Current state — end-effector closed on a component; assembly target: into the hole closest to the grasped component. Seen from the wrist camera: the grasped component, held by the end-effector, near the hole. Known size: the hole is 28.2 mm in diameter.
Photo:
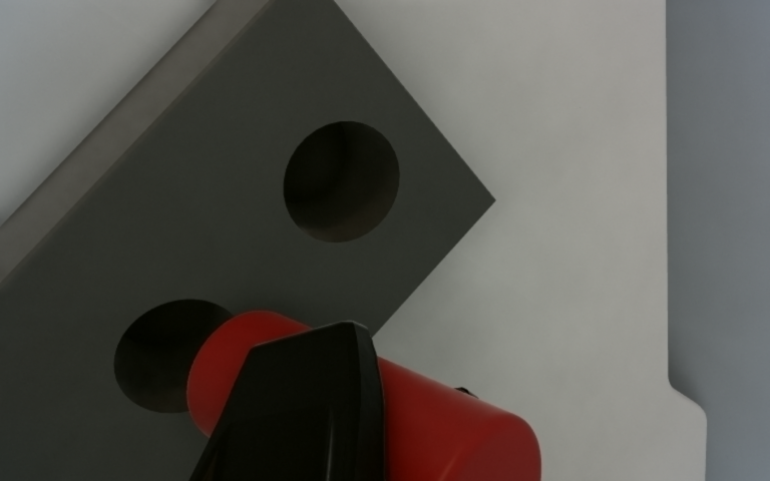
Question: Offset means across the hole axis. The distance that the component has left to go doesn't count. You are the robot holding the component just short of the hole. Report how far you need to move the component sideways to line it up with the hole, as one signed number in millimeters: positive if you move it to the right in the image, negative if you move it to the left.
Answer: -10.4 mm
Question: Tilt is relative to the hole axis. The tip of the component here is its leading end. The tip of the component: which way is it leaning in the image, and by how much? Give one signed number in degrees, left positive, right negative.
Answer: 20°
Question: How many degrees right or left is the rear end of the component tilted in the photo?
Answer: 20° right.
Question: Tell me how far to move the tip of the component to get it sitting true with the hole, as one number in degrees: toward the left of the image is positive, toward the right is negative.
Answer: -20°
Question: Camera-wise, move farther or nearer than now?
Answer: Farther
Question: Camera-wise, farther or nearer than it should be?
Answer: Nearer
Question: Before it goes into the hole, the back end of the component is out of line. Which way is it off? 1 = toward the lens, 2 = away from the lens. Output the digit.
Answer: 1
